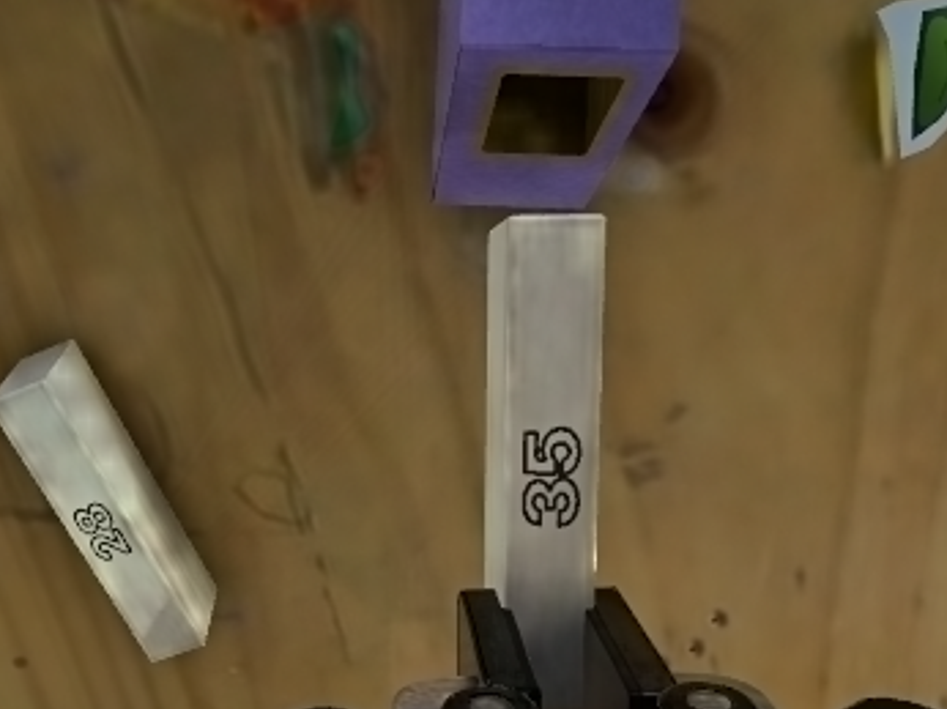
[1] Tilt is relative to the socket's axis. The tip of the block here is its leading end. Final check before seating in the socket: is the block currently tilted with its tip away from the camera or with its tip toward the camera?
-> It is tilted with its tip 14° toward the camera.
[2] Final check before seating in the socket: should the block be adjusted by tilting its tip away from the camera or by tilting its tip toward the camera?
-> It should be adjusted by tilting its tip 14° away from the camera.
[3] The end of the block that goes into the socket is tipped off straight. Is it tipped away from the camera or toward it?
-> toward
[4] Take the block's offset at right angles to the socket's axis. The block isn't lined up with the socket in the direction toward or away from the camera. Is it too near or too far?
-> Too near
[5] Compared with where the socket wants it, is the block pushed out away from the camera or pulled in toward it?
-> Pulled in
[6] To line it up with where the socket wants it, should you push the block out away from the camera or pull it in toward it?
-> Push out
